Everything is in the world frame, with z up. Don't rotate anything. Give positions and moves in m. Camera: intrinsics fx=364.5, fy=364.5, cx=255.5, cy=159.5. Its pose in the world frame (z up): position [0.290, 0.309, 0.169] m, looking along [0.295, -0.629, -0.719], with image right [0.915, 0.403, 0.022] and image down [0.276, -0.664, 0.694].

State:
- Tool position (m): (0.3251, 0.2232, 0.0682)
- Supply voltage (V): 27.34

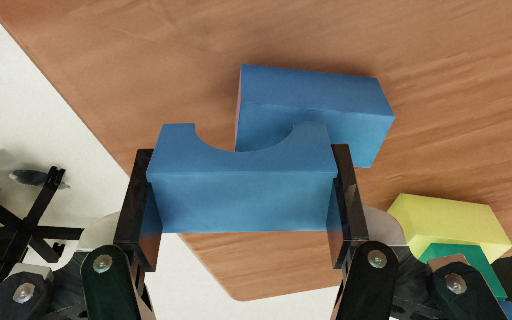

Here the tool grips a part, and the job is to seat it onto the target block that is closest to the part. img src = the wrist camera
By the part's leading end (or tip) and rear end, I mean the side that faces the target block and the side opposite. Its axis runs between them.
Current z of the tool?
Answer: 0.0682
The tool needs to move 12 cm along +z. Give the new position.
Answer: (0.3251, 0.2232, 0.1882)
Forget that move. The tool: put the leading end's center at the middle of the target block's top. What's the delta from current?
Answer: (0.0233, 0.0138, -0.0040)
